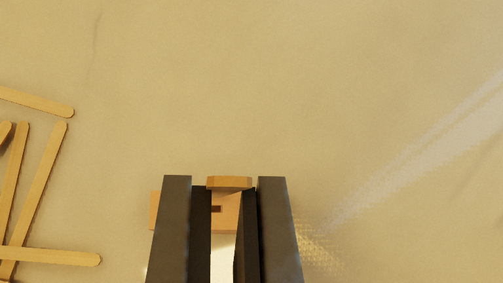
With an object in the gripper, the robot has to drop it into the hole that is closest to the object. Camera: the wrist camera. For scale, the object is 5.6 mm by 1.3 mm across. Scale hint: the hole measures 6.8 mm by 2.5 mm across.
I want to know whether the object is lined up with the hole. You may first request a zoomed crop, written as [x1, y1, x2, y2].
[180, 160, 280, 260]
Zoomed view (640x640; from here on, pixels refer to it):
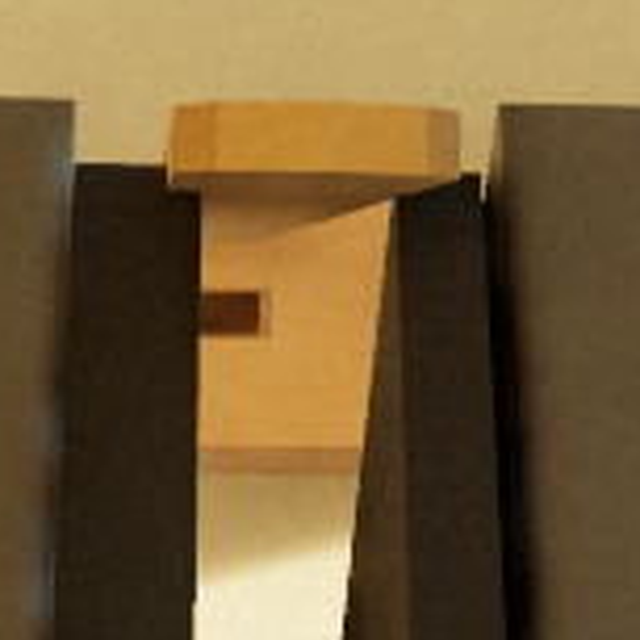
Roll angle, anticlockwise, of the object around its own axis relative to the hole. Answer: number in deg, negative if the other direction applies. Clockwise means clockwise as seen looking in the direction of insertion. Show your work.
Across its leading end, its midline runs from (200, 243) to (200, 221)
Matched to the hole, that would run from (200, 243) to (200, 221)
So it's rolled about 0°
Answer: 0
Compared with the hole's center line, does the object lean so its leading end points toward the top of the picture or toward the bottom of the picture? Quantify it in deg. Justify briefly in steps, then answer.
Leading end at (200, 232)
50 mm back along its center line: (219, 217)
If it were straight, that would be at (67, 95)
The difference has a component of 121.4 px toward the bottom of the picture
At about 22.47 px/mm, that's 121.4 / 22.47 = 5.4 mm
Its back end leans asin(5.4 / 50) = 6° that way, so its leading end points toward the top of the picture
Answer: 6° up
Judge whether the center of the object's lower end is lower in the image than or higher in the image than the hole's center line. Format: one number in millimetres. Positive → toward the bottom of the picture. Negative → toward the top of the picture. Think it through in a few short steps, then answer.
Leading end at (200, 232), hole at (201, 312)
Gap along the axis ≈ 2.2 mm
Pushed straight in, it lands at (204, 237)
Its miss has a component of 75.4 px toward the top of the picture
Scale that way ≈ 16.95 px/mm
Offset = 75.4 / 16.95 = 4.4 mm
Answer: -4.4
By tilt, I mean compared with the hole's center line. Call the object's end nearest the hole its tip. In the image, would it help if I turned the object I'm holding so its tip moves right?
Yes
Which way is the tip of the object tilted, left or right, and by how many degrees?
Left, 8 degrees
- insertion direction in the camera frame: [0.05, 0.22, 0.97]
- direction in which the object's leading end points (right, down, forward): [-0.09, 0.11, 0.99]
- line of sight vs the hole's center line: 9°
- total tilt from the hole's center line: 10°
